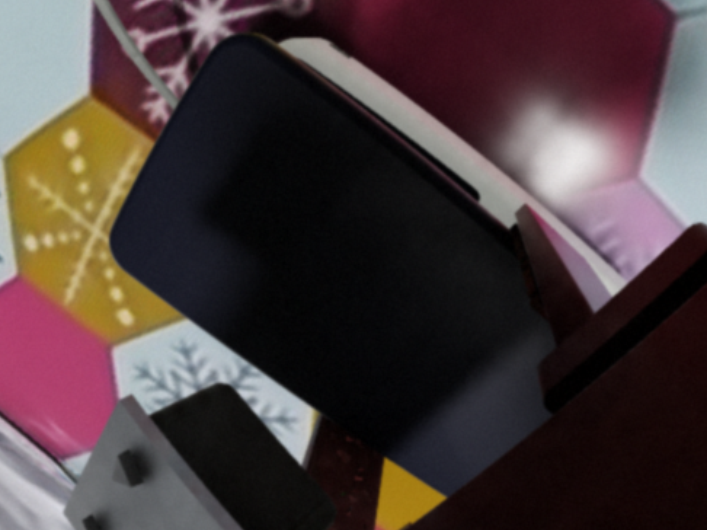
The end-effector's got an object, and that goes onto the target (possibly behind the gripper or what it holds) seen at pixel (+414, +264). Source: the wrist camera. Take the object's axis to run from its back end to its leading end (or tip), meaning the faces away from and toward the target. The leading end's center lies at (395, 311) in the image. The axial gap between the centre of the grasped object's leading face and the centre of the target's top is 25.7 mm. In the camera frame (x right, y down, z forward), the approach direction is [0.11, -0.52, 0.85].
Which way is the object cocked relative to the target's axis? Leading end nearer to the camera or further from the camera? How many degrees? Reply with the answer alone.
Further, 1 degree

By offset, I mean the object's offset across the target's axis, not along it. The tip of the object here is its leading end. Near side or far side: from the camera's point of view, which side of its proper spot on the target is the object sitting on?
Far side

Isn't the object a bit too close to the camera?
No

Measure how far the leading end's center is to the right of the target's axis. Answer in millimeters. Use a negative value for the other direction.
-1.2

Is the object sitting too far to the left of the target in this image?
Yes

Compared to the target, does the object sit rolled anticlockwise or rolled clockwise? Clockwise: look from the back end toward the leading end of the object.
Clockwise

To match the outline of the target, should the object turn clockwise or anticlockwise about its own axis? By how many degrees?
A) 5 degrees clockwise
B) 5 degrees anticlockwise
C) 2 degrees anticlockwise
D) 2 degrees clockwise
C
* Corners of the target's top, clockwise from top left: (283, 37), (648, 329), (514, 447), (179, 211)
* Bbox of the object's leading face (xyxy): [111, 18, 676, 519]
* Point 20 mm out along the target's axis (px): (405, 293)
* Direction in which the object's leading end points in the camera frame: [0.08, -0.51, 0.86]
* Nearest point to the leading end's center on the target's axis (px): (402, 302)
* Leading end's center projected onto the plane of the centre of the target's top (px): (407, 272)
